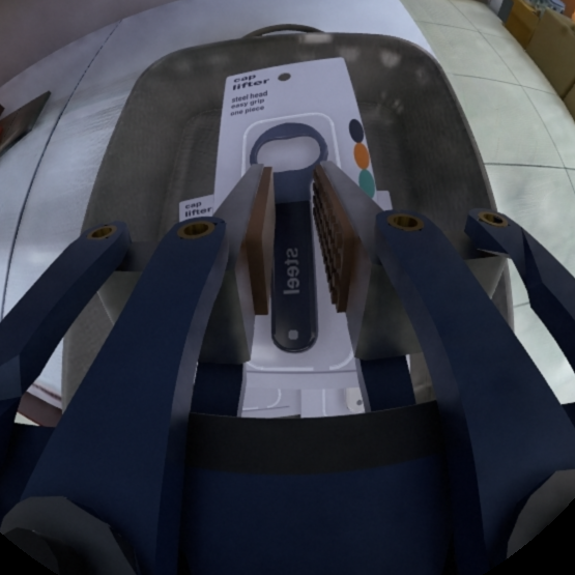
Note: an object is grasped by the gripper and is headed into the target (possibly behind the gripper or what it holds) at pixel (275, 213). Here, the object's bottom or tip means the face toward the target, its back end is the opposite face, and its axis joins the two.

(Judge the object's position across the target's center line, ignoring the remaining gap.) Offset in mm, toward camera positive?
-3.9 mm
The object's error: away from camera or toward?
Away from the camera.
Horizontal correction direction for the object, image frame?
left
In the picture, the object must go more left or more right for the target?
More left
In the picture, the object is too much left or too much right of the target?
Too much right
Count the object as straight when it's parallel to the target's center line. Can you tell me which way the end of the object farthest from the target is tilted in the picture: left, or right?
Left
